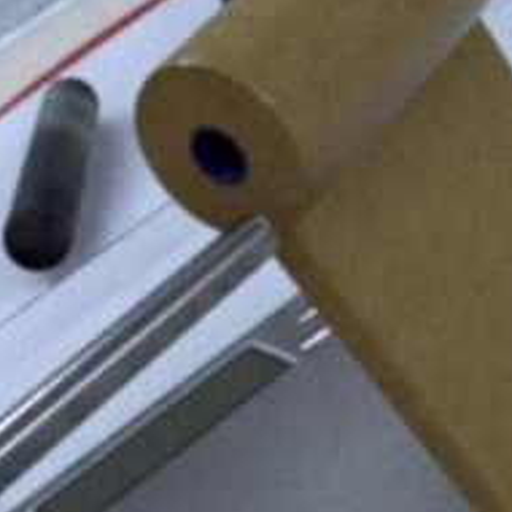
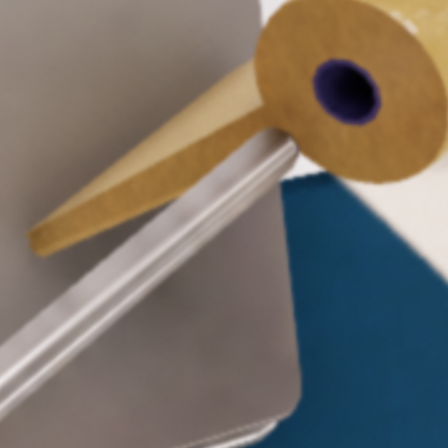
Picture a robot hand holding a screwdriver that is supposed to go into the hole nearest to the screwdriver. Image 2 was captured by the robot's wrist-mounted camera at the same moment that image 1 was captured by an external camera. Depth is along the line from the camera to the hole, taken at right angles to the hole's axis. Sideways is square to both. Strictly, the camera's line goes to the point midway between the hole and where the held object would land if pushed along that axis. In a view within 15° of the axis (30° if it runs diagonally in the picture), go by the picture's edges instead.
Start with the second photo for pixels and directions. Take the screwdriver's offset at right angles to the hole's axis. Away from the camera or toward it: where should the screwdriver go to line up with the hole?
Toward it
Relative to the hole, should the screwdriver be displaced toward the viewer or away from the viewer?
Toward the viewer
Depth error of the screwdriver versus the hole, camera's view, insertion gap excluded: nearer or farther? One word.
farther
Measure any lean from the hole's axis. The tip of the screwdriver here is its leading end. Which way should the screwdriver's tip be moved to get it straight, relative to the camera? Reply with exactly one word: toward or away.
toward
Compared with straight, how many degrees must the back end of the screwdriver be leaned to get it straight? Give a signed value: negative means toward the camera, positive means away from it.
+6.1°
